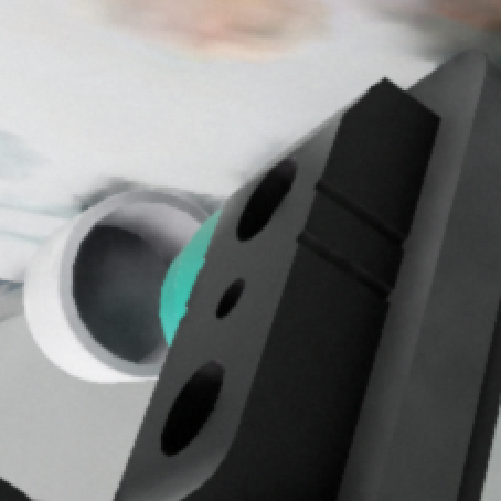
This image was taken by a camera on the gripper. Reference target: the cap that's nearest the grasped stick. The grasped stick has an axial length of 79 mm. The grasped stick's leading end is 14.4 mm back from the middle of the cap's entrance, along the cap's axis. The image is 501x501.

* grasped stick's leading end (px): (235, 310)
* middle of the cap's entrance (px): (150, 283)
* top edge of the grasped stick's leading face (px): (215, 229)
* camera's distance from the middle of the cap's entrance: 17.0 cm
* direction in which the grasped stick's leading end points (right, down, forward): [-0.57, 0.16, 0.81]
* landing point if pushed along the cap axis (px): (197, 317)

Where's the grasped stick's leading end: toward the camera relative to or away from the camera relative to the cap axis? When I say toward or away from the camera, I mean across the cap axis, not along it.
away

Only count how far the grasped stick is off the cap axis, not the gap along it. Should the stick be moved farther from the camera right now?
No
